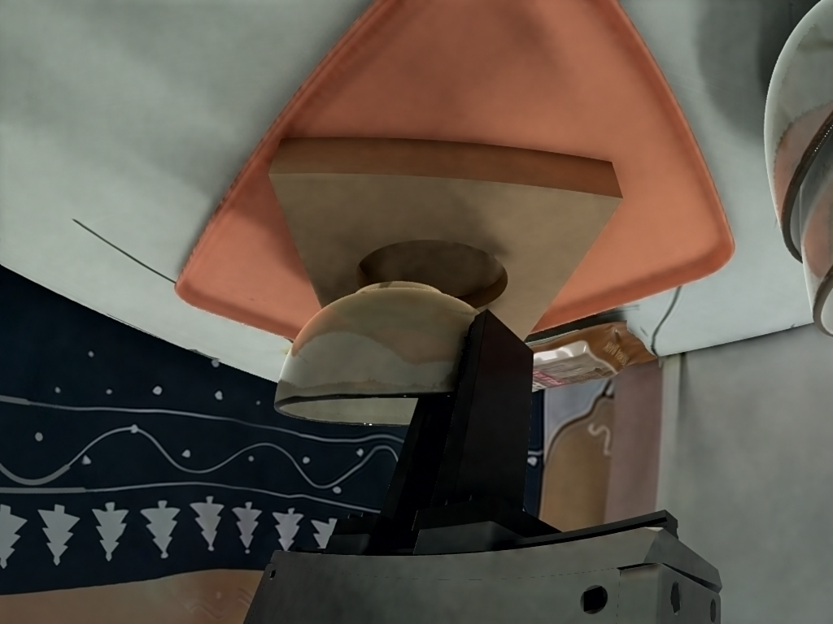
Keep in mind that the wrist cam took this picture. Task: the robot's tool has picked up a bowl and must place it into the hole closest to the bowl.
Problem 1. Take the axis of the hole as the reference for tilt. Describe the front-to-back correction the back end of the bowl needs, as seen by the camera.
Leaning toward the camera
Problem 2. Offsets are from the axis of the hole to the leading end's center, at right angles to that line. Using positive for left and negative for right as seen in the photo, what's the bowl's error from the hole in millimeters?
+15.9 mm
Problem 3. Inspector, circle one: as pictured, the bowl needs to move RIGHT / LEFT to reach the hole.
Right
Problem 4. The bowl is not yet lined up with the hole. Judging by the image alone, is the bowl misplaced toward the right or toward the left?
Toward the left
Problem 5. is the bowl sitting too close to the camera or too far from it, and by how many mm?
too far from the camera, 6.2 mm
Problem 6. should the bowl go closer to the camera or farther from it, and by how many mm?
closer to the camera, 6.2 mm
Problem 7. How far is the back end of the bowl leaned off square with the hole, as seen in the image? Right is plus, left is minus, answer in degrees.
4.1°
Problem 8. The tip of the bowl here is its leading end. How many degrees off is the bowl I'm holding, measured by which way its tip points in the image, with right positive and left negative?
-4.1°
